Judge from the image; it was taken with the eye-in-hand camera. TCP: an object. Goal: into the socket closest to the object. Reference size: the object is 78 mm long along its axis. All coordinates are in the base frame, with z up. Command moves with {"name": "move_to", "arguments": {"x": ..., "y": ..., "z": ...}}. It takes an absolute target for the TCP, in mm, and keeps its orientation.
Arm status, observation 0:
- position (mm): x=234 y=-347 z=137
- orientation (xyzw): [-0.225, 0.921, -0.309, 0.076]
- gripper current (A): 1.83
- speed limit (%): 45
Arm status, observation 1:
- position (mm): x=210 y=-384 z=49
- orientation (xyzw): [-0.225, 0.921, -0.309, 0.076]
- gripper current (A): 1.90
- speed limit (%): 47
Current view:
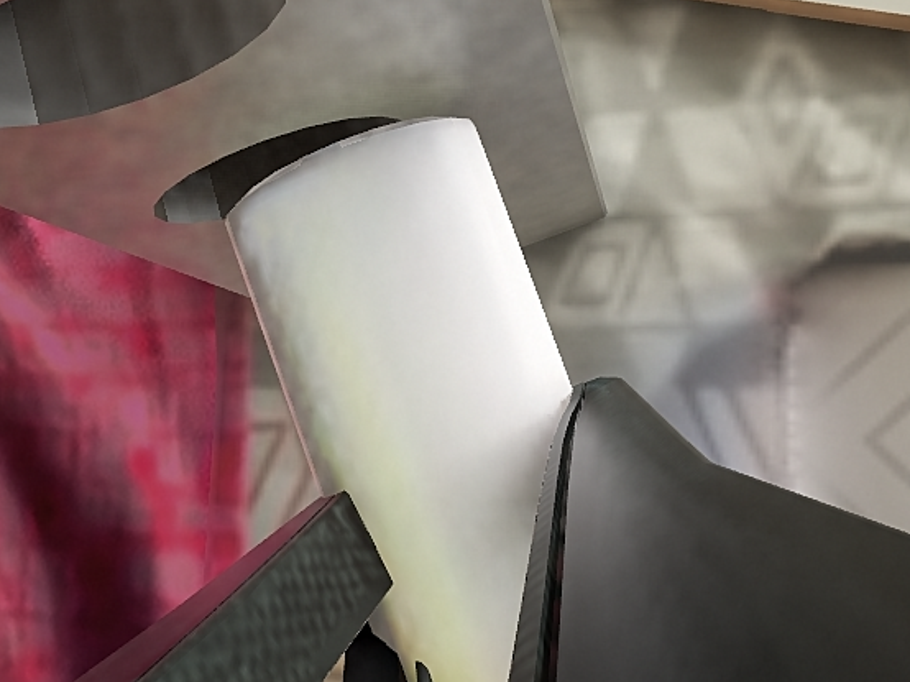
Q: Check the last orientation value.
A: [-0.225, 0.921, -0.309, 0.076]
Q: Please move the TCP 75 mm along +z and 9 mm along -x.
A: {"name": "move_to", "arguments": {"x": 201, "y": -384, "z": 124}}
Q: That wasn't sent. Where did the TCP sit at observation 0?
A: x=234 y=-347 z=137
